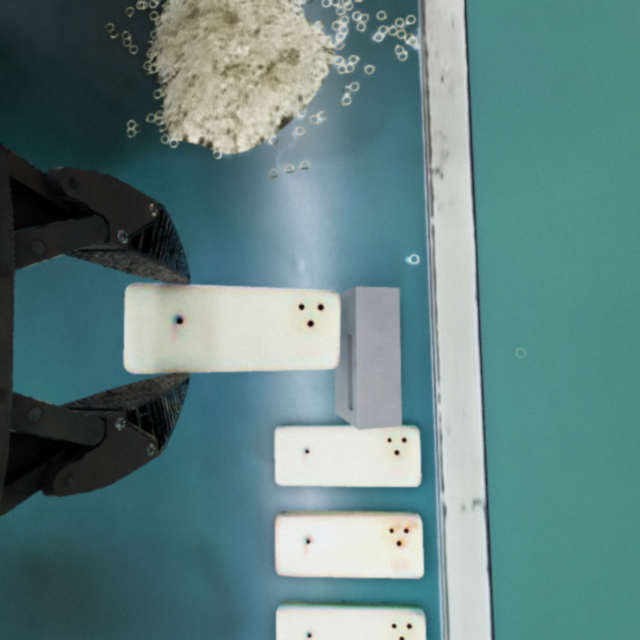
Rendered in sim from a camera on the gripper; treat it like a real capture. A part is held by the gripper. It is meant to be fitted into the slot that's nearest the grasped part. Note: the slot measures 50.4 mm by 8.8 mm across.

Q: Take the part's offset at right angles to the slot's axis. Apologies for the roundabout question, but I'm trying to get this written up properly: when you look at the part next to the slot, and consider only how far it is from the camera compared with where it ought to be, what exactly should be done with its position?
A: Move it farther from the camera
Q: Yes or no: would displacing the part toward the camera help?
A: No
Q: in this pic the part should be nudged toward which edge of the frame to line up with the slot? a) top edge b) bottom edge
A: b
